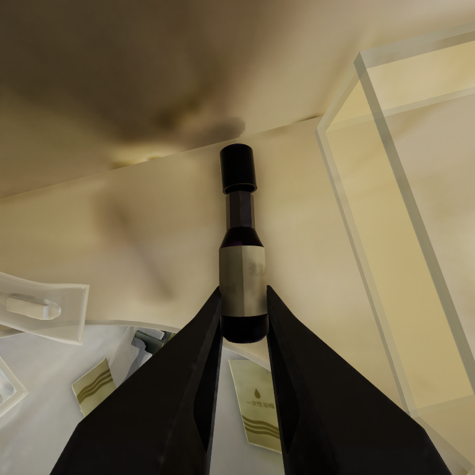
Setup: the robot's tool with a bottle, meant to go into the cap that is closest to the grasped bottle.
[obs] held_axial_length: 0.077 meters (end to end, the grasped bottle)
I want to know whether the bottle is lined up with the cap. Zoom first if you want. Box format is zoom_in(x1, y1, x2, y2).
zoom_in(180, 160, 310, 290)
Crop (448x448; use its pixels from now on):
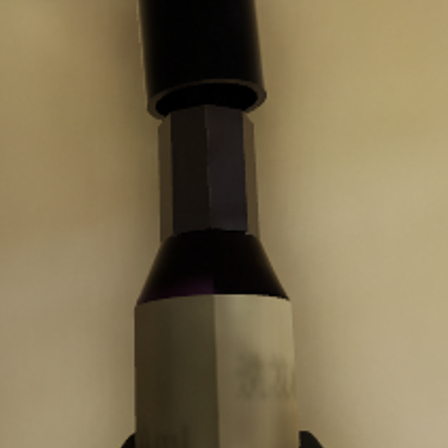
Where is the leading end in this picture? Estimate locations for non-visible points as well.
(205, 126)
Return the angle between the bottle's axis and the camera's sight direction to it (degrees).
65°
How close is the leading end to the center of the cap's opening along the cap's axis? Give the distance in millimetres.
4.2 mm
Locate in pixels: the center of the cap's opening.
(206, 103)
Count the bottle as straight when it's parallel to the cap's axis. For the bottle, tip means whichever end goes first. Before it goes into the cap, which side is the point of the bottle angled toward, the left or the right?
It's angled toward the right.
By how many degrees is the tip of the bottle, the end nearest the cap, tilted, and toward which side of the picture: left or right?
4° to the right
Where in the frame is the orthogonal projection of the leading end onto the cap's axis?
(208, 126)
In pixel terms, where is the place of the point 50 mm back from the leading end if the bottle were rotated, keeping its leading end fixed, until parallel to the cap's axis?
(236, 418)
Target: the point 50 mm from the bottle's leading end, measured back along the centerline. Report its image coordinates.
(216, 421)
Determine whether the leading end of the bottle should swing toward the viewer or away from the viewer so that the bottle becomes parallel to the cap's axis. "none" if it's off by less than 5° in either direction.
Toward
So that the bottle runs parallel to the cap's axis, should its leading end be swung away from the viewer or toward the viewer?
Toward
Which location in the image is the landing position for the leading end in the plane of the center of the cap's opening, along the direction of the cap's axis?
(203, 102)
